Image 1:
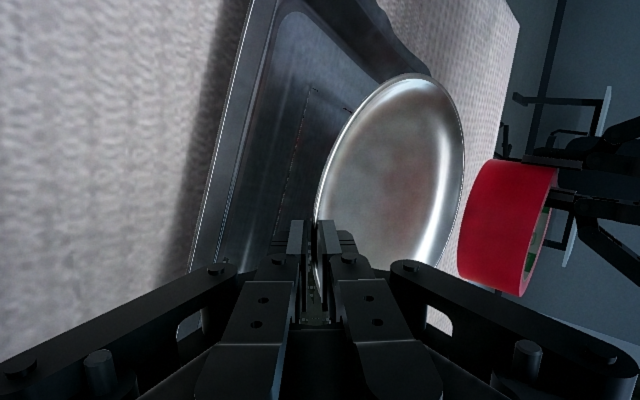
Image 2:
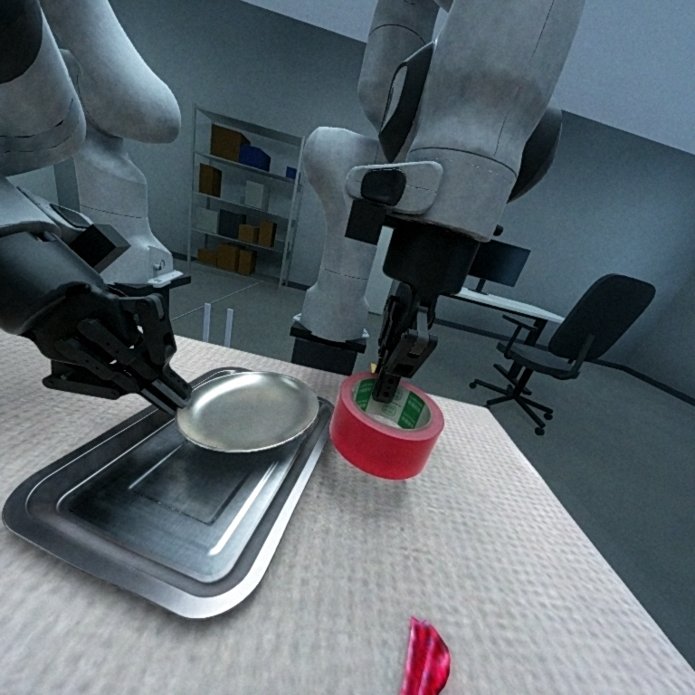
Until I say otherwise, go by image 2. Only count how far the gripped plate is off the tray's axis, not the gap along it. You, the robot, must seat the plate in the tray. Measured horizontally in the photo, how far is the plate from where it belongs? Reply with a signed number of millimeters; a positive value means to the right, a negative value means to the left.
+22.7 mm
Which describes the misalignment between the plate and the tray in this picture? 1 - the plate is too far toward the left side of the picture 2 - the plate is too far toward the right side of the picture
2
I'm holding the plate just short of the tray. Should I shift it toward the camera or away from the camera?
I should shift it toward the camera.
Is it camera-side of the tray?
No.
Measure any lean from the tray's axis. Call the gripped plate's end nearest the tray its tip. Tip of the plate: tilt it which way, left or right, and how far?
7° to the left
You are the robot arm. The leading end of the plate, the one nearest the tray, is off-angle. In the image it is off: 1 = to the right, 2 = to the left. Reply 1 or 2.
1
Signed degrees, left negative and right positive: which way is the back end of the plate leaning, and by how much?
-7°
